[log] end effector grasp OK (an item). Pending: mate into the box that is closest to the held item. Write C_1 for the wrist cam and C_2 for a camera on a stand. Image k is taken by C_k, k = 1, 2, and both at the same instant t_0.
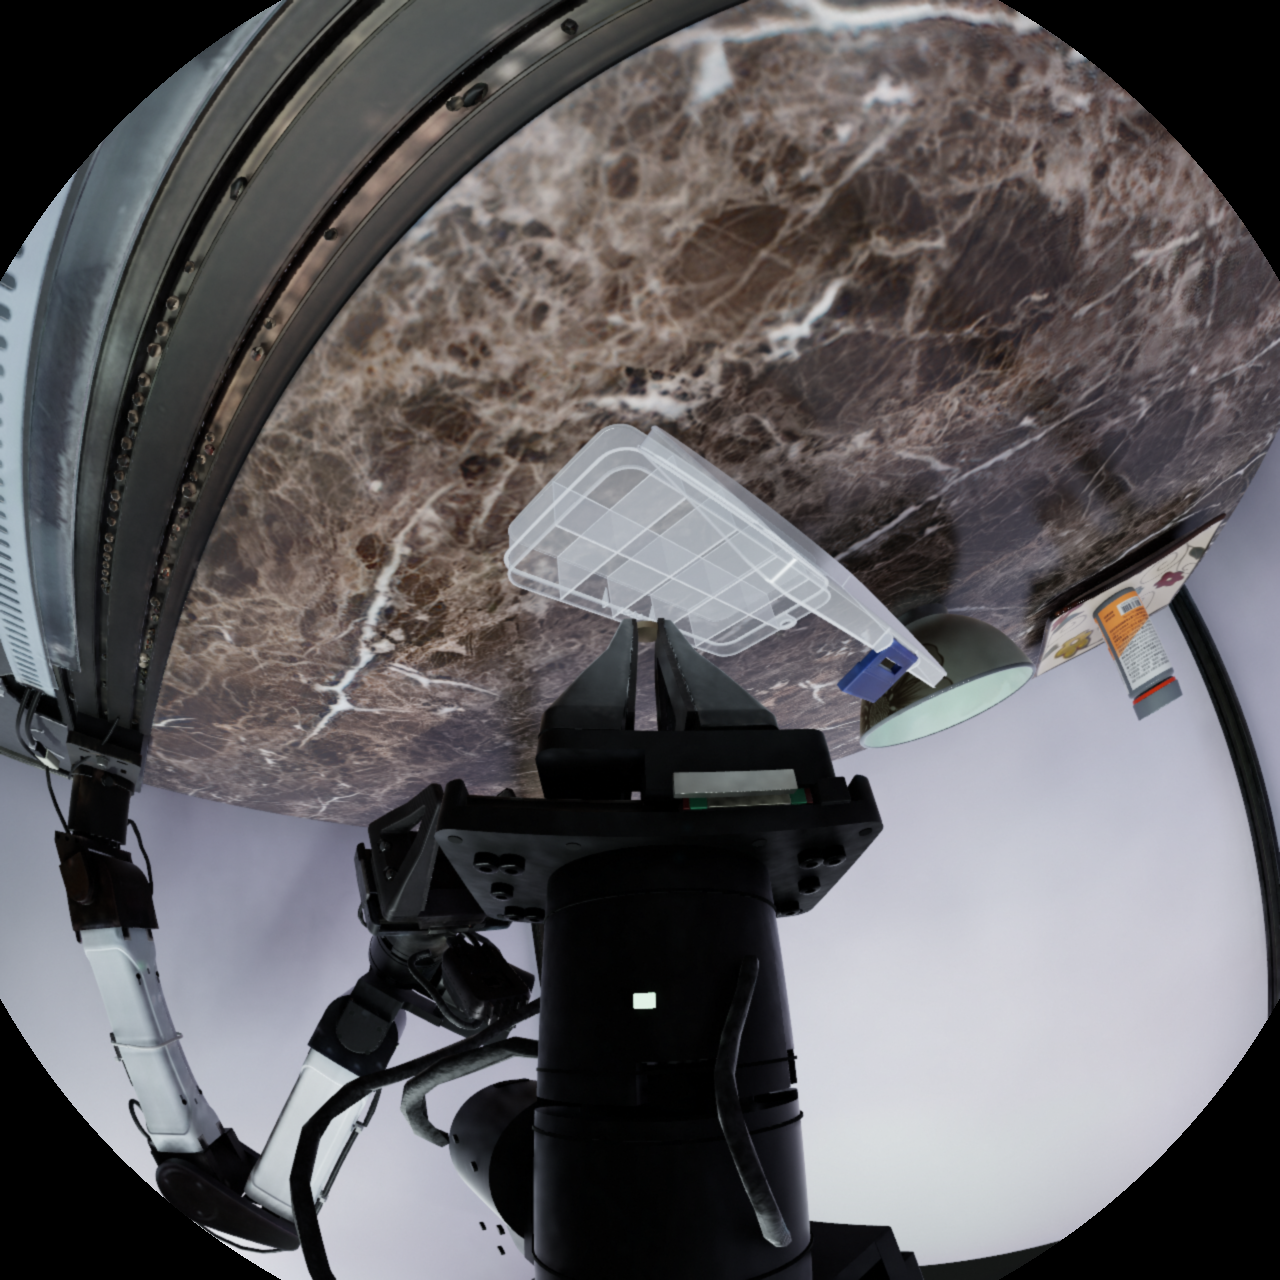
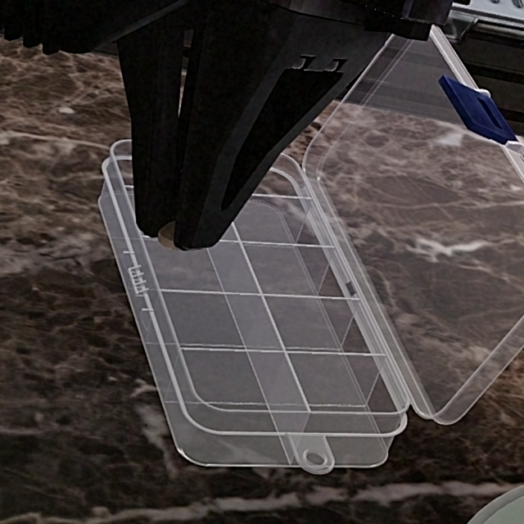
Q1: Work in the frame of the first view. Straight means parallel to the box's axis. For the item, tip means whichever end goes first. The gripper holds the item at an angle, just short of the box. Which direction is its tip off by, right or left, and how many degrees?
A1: Right, 8.6 degrees

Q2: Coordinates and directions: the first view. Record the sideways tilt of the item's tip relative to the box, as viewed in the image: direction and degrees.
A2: Right, 8.6°

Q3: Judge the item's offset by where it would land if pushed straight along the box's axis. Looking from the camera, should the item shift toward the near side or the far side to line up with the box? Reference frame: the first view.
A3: Near side

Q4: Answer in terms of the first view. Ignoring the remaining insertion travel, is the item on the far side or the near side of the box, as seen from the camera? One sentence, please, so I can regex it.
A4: It is on the far side.

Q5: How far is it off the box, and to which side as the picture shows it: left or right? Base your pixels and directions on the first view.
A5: 8 mm to the left
